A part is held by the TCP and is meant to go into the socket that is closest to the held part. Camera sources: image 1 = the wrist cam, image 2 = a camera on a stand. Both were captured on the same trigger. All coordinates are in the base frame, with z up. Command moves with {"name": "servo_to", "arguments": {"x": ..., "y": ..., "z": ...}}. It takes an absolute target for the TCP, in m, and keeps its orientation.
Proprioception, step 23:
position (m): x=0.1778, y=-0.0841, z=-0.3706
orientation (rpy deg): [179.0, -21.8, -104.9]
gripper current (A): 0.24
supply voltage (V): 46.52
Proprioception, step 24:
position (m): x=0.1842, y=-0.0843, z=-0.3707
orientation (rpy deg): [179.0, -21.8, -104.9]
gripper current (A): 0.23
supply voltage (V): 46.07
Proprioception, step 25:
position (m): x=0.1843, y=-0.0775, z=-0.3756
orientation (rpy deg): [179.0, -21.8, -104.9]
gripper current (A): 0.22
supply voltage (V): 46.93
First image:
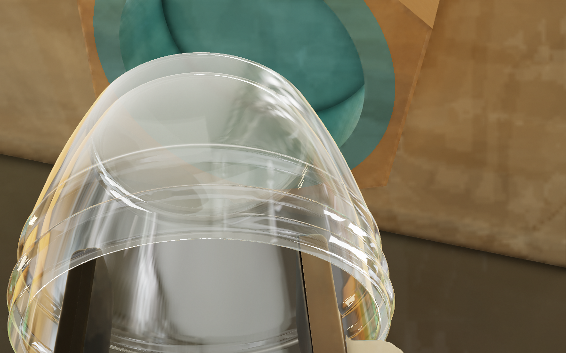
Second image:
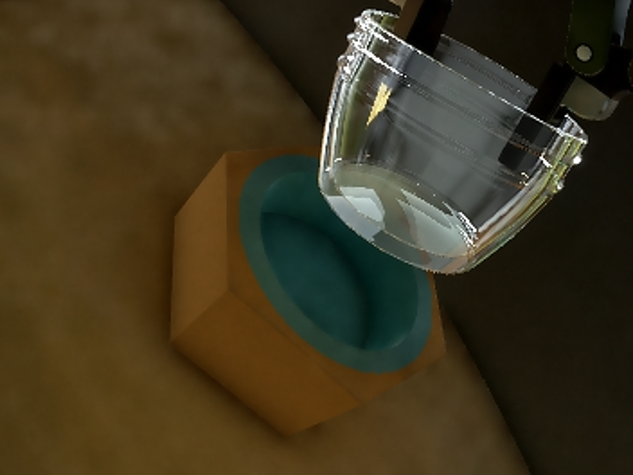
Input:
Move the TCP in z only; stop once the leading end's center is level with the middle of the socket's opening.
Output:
{"name": "servo_to", "arguments": {"x": 0.1843, "y": -0.0775, "z": -0.4049}}

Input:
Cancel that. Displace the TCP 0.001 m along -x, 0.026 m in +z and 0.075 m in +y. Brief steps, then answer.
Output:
Now at x=0.1843, y=-0.0775, z=-0.3756
Move by x=-0.0010, y=0.0750, z=0.0260
x: 0.1843 - 0.0010 = 0.1833
y: -0.0775 + 0.0750 = -0.0025
z: -0.3756 + 0.0260 = -0.3496
So: {"name": "servo_to", "arguments": {"x": 0.1833, "y": -0.0025, "z": -0.3496}}
